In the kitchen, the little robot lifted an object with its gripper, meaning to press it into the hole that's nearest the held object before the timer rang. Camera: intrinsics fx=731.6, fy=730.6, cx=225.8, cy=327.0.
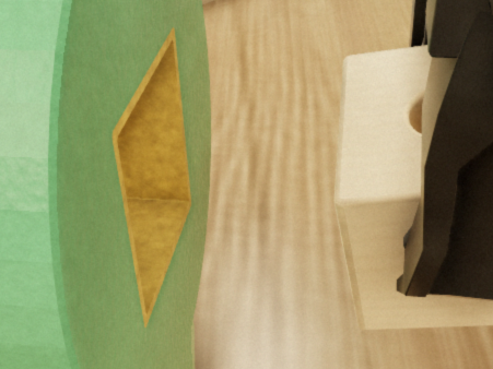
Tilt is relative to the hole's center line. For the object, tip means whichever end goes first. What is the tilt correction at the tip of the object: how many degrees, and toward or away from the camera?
5° toward the camera

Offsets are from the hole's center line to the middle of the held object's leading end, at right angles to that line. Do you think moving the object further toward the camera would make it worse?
No

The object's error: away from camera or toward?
Away from the camera.

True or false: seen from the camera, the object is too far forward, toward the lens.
False

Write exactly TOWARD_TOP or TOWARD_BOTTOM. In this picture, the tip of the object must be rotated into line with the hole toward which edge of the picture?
TOWARD_TOP

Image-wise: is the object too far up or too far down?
Too far down

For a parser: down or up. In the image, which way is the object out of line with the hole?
down
